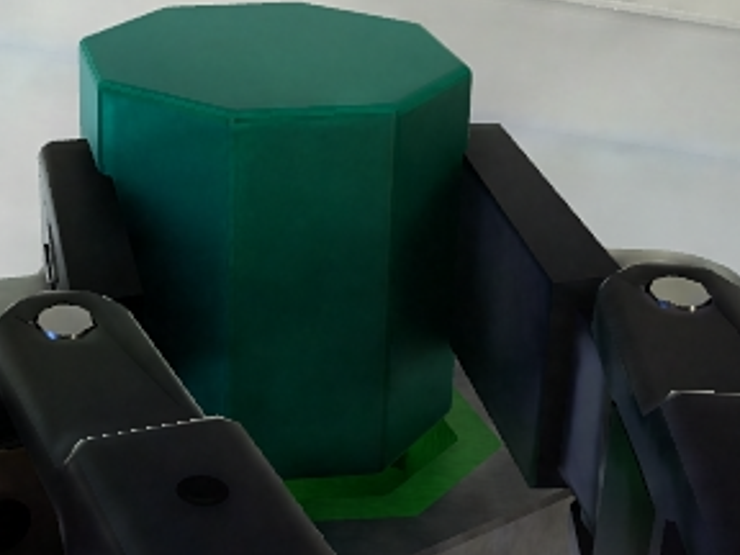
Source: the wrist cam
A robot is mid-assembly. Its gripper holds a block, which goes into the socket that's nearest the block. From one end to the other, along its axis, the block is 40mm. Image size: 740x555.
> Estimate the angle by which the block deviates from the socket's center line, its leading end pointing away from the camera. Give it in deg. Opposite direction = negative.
5
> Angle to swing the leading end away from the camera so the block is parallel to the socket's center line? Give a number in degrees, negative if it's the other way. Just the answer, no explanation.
-5
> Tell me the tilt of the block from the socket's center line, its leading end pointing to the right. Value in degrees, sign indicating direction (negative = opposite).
0
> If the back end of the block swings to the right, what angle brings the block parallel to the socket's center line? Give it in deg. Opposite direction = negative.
0
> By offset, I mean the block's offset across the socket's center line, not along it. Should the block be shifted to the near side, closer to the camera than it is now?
Yes
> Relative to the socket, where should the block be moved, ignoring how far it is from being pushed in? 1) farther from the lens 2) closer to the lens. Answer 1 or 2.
2
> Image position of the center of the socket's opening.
(259,413)
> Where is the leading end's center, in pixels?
(261,391)
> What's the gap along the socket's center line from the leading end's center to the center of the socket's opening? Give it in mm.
1.9 mm
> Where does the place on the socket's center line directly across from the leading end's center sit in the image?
(260,397)
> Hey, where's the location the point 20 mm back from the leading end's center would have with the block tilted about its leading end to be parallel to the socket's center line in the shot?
(266,220)
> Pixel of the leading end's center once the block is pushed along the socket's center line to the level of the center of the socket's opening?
(260,406)
